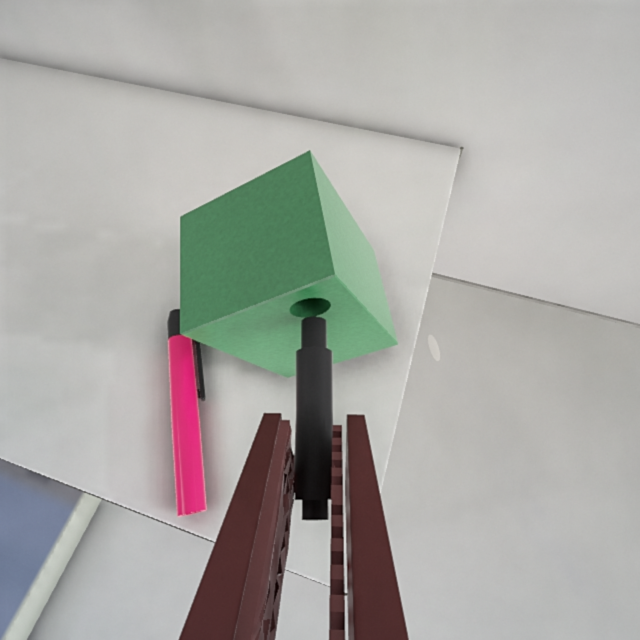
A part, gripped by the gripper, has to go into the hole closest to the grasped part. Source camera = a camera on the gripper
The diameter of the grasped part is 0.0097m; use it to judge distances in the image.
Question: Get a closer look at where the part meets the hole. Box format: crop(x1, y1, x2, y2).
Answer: crop(240, 250, 440, 450)
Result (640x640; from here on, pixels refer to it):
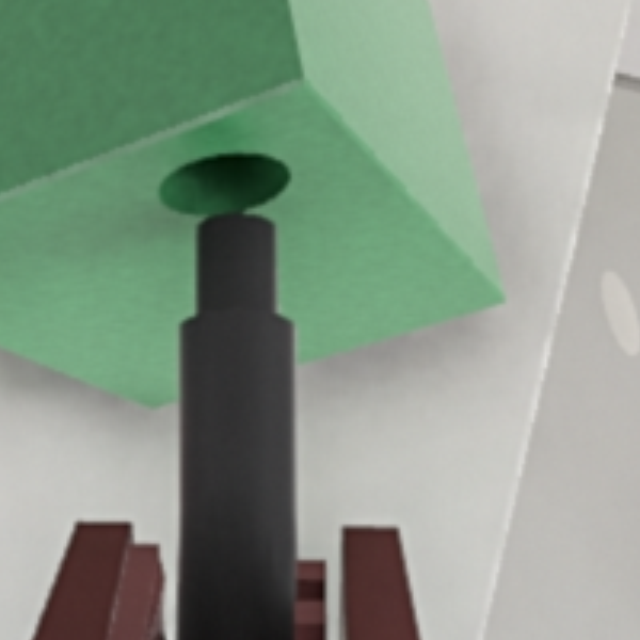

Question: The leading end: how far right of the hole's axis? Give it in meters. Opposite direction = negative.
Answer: 0.0004
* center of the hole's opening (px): (224, 185)

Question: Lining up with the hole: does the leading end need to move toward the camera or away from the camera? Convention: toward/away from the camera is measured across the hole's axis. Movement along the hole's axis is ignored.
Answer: toward
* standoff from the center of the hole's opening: 0.0031 m
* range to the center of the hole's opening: 10.5 cm
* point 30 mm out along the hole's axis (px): (282, 541)
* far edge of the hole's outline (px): (229, 214)
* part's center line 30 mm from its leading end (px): (238, 593)
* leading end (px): (236, 229)
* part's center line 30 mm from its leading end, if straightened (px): (295, 588)
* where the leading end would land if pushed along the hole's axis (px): (231, 197)
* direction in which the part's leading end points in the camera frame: [-0.01, -0.91, 0.41]
